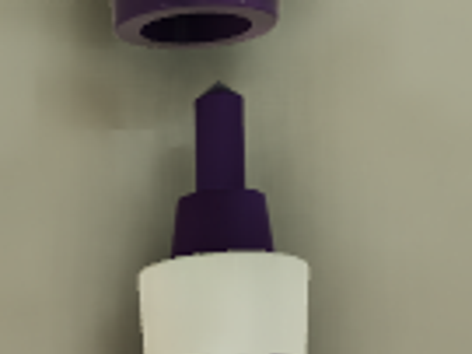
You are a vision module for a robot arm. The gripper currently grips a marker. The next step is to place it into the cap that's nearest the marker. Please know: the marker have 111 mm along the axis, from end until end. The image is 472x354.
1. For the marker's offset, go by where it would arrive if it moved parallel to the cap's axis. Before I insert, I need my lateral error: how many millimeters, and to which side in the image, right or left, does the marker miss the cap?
2.3 mm, right
